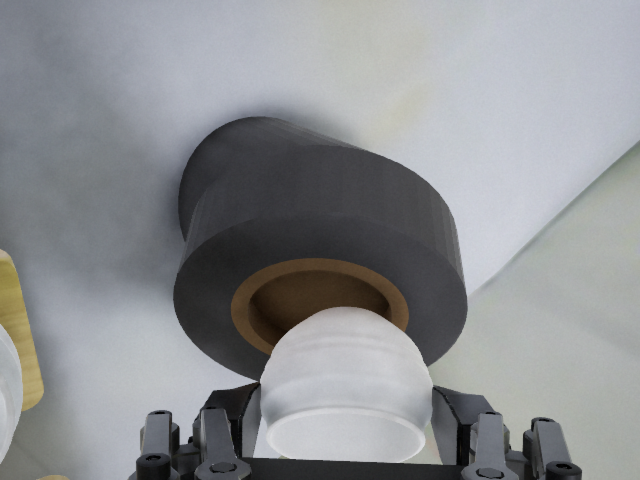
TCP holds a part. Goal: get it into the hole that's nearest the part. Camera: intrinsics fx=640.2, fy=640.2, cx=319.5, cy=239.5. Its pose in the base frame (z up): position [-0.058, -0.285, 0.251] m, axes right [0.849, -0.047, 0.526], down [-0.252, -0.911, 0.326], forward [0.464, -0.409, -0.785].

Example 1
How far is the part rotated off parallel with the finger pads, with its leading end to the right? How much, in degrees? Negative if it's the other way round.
1
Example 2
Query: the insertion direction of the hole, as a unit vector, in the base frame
[0.54, 0.37, -0.76]
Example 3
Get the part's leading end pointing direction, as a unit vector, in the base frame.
[0.52, 0.46, -0.72]
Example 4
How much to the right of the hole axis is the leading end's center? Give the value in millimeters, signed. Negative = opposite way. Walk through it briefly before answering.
Leading end at (346, 327), hole at (319, 317)
Gap along the axis ≈ 4.6 mm
Pushed straight in, it lands at (347, 317)
Its miss has a component of 27.7 px to the right
Scale that way ≈ 2.59 px/mm
Offset = 27.7 / 2.59 = 10.7 mm
So: 10.7
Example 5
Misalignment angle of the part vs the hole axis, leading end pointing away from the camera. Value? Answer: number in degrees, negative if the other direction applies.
-6
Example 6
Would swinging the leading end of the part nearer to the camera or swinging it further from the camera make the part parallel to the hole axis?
Further
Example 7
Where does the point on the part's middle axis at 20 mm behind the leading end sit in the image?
(346, 375)
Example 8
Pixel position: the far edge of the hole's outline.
(319, 358)
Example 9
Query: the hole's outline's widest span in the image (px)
145
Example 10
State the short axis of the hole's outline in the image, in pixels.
88
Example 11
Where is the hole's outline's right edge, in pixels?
(391, 320)
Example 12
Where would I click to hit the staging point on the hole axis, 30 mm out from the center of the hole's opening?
(315, 385)
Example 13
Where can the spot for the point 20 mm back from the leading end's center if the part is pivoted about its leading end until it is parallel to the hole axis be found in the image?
(346, 372)
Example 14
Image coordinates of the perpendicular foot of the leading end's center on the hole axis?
(318, 327)
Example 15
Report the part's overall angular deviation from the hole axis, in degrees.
6
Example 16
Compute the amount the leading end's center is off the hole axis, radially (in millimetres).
10.7
